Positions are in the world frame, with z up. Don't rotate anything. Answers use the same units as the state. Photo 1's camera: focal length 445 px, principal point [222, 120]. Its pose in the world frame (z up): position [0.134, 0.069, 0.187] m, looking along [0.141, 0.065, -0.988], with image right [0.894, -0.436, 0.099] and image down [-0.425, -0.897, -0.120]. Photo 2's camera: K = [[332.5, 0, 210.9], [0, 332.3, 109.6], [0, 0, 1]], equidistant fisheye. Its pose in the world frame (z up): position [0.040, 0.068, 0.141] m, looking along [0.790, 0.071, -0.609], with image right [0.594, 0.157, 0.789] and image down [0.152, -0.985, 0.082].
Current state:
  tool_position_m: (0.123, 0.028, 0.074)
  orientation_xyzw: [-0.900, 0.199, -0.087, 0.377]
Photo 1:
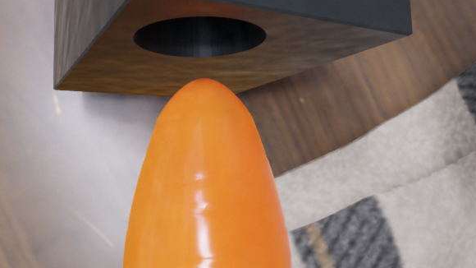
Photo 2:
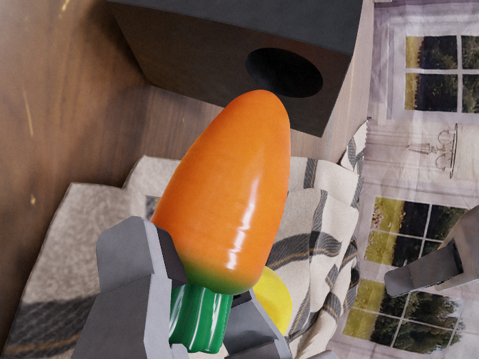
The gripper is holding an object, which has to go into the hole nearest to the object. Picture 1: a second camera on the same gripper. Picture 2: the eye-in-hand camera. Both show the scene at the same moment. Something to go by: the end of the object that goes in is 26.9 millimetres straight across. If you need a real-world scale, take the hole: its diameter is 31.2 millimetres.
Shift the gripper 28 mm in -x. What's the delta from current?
(-0.028, 0.000, 0.000)

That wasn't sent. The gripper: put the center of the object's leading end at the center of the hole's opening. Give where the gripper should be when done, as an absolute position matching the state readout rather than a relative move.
(0.126, 0.036, 0.078)
